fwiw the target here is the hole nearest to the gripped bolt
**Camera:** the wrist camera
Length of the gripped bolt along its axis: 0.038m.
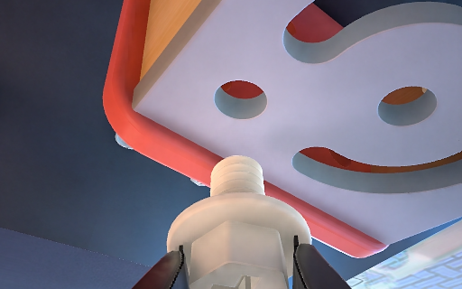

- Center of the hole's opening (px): [240, 101]
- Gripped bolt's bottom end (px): [238, 170]
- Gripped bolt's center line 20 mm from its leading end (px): [240, 225]
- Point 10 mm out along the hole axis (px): [237, 126]
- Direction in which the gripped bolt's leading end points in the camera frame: [-0.01, -0.62, 0.79]
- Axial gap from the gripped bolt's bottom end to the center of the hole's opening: 18.7 mm
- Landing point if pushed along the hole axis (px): [243, 121]
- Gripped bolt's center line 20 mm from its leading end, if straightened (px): [231, 234]
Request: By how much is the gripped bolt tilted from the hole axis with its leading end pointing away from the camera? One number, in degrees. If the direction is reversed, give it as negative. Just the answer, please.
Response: 12
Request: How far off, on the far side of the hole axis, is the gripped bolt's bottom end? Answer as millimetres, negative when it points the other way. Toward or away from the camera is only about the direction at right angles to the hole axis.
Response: 8.5
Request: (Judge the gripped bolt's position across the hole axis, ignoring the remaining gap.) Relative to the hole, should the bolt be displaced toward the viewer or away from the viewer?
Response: Toward the viewer
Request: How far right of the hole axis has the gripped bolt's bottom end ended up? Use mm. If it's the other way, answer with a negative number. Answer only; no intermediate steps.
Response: 1.4
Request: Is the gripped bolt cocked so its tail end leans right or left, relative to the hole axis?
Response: Right
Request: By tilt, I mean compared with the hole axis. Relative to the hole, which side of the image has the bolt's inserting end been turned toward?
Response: Left
